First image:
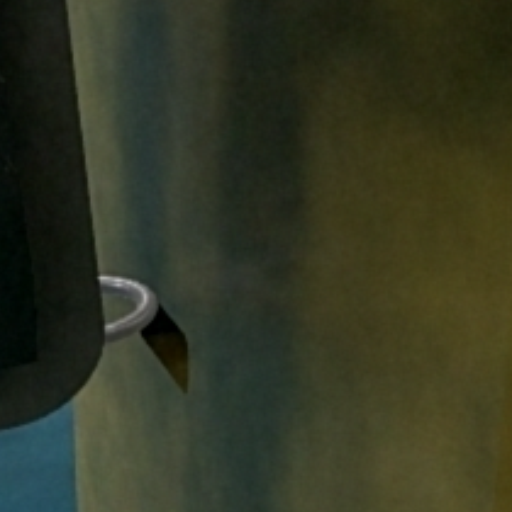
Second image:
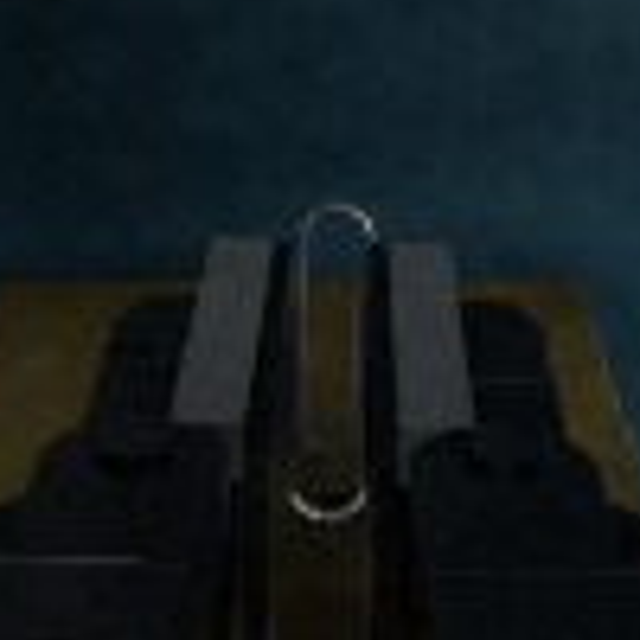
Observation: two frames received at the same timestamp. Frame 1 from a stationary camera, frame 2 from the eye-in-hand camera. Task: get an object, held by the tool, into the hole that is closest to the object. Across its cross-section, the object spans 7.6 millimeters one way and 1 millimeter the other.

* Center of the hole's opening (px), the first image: [161, 335]
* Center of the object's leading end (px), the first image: [154, 296]
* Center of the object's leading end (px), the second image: [328, 520]
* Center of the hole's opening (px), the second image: [375, 506]
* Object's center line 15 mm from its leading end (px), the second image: [330, 357]
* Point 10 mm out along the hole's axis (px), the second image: [379, 405]
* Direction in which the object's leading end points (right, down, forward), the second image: [-0.01, 0.97, 0.22]
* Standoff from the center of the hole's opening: 1.5 mm
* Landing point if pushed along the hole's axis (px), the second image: [327, 535]
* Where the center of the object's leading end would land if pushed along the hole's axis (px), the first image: [184, 292]
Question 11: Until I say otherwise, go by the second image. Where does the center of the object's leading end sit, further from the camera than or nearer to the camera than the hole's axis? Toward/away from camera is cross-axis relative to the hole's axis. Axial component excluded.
Nearer
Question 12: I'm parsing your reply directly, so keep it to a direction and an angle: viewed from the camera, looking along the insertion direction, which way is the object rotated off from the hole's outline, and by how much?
clockwise 3.8°
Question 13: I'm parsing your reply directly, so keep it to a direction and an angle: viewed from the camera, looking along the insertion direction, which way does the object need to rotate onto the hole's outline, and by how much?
counterclockwise 3.8°
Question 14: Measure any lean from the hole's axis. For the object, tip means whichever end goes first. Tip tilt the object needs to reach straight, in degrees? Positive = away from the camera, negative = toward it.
+4.7°
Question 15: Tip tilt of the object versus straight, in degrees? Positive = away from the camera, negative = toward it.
-4.7°
